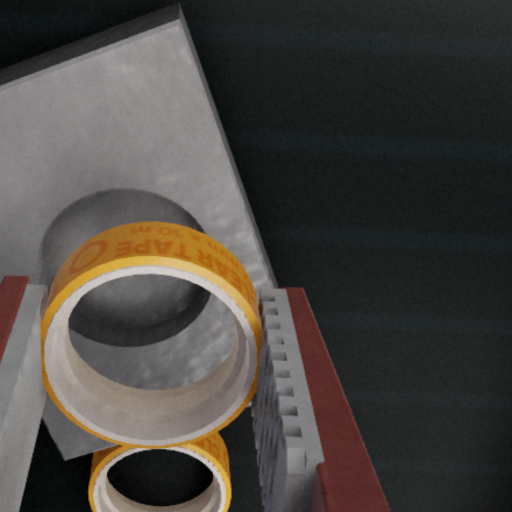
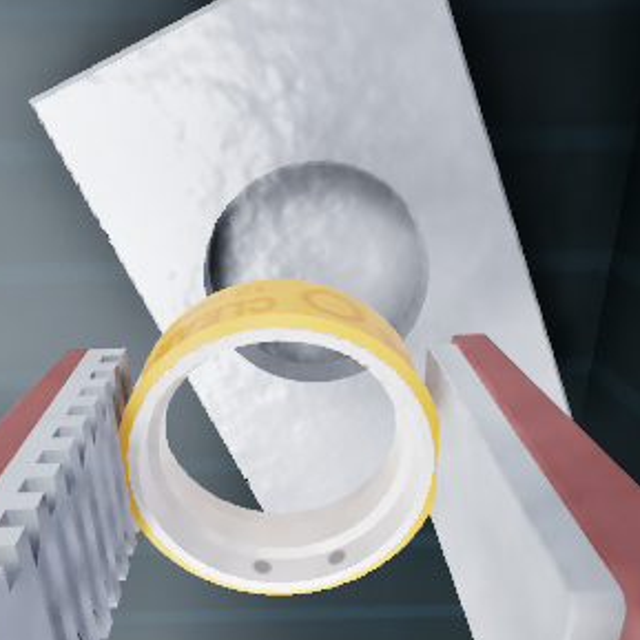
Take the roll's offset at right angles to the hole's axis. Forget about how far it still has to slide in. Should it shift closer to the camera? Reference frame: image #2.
Yes
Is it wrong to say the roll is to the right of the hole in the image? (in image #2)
Yes
